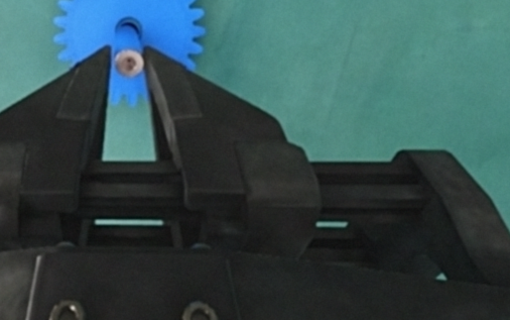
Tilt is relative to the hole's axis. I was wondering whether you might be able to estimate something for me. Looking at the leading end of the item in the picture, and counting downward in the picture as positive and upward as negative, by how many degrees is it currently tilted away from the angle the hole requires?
-13°
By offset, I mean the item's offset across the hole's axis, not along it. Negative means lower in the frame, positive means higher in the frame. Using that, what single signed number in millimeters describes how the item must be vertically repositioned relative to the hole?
+3 mm
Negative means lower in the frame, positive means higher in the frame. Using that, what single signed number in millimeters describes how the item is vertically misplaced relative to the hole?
-3 mm
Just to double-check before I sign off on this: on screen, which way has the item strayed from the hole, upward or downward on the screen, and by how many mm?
Downward, 3 mm
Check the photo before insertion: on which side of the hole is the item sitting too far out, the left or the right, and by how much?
The left, 1 mm
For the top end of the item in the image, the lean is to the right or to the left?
right
